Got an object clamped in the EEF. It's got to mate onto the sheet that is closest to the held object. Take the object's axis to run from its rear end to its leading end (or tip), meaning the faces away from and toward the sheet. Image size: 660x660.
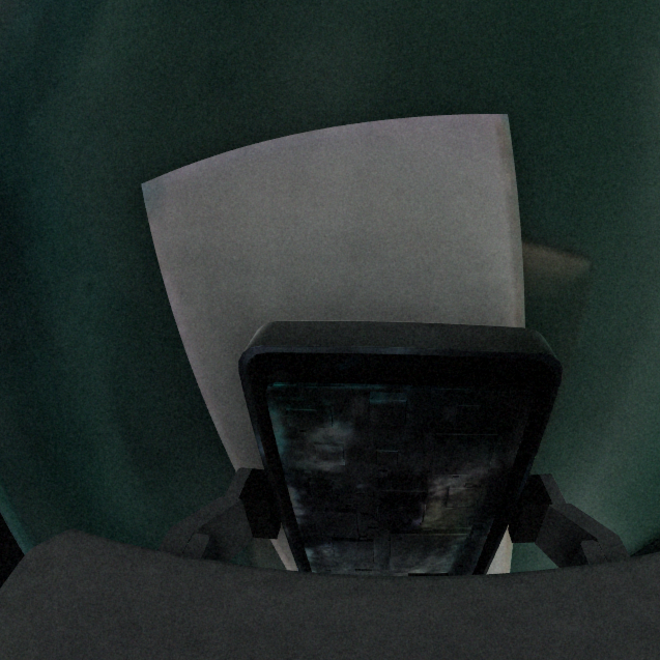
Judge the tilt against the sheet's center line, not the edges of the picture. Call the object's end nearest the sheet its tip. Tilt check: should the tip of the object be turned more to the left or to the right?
left
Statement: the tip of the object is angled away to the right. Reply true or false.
true
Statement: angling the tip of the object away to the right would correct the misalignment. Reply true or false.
false
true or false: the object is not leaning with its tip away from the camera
true
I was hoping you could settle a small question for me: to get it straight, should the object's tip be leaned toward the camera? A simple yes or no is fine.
No
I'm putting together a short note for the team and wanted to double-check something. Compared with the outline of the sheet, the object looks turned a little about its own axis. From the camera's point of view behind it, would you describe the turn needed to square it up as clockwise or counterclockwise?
Counterclockwise
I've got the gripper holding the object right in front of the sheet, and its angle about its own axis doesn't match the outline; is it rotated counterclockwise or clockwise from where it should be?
It's rotated 9.1° clockwise from where it should be.
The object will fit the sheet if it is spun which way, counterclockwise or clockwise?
counterclockwise
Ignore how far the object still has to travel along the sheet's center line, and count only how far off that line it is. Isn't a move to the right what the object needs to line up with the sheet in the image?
No
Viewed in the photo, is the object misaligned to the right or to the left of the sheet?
Right
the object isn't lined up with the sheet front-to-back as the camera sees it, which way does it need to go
back, away from the camera
